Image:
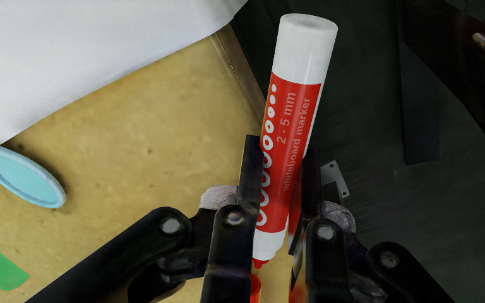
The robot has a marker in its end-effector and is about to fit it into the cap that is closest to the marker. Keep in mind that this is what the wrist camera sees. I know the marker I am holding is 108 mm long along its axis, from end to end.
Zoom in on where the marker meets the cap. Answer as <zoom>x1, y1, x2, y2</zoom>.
<zoom>210, 153, 360, 303</zoom>
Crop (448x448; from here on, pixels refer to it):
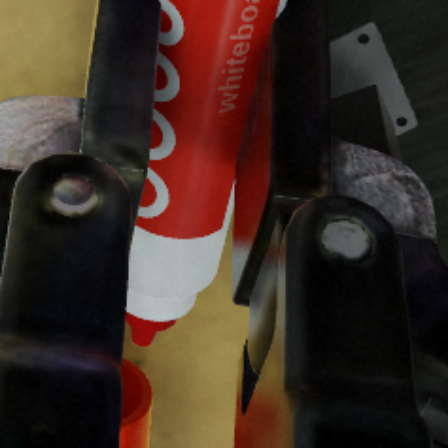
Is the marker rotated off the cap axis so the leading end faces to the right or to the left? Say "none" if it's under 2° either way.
Left
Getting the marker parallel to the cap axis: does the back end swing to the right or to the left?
Left
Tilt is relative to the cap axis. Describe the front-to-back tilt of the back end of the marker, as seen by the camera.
Leaning toward the camera
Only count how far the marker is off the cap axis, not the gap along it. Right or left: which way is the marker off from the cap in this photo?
It's off to the right.
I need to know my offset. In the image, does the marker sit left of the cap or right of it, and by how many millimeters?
Right of it, 5.4 mm
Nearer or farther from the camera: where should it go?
farther
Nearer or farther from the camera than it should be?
nearer
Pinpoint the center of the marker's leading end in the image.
(141, 338)
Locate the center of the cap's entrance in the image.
(100, 389)
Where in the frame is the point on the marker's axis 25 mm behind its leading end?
(169, 209)
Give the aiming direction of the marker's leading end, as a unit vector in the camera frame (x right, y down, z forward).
[-0.13, 0.85, 0.51]
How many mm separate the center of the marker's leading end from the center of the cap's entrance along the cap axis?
17.8 mm
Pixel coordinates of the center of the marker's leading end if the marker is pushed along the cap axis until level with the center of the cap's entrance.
(131, 424)
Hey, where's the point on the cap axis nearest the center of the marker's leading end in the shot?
(109, 304)
